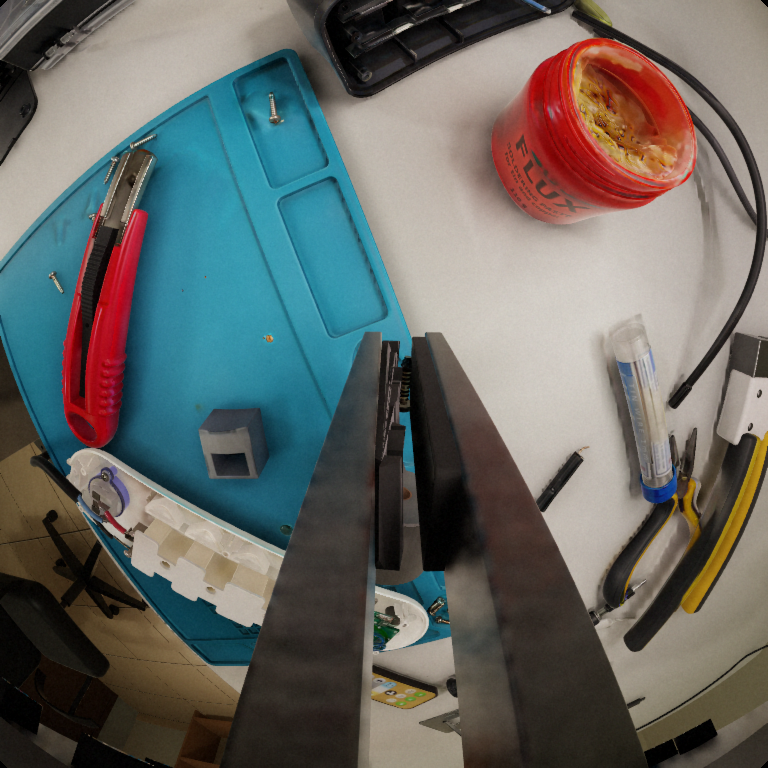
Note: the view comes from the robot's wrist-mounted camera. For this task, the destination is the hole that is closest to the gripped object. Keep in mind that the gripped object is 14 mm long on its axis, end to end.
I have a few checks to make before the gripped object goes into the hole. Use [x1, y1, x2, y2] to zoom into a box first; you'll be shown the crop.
[270, 330, 470, 530]
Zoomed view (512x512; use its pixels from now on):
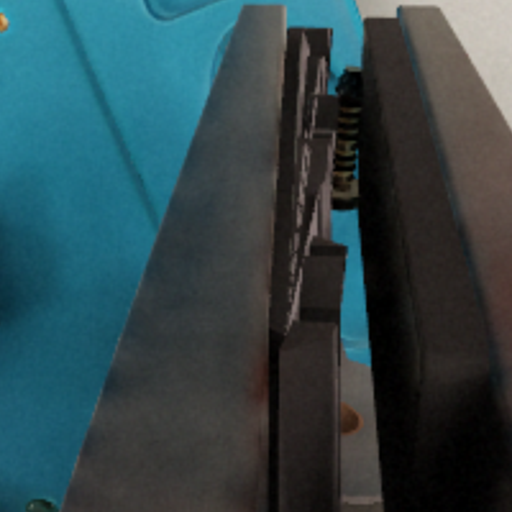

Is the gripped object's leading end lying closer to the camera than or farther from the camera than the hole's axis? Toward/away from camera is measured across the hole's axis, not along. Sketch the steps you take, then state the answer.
Leading end at [336, 203], hole at [326, 415]
Gap along the axis ≈ 20.6 mm
Pushed straight in, it lands at [291, 390]
Its miss has a component of 16.4 px farther from the camera
Scale that way ≈ 5.13 px/mm
Offset = 16.4 / 5.13 = 3.2 mm
Final answer: farther

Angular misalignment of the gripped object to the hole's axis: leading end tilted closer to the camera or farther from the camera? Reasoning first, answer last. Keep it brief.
If it were straight, the gripped object would be seen about 71° from end-on
It's seen about 59° from end-on
Its back end leans 71 - 59 = 12° closer to the camera, so its leading end points farther from the camera
Final answer: farther

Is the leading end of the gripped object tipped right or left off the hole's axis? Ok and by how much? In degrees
4 degrees right

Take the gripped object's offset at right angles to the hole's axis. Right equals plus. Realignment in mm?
4.0 mm
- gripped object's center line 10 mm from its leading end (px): [350, 106]
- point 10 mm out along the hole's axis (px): [349, 327]
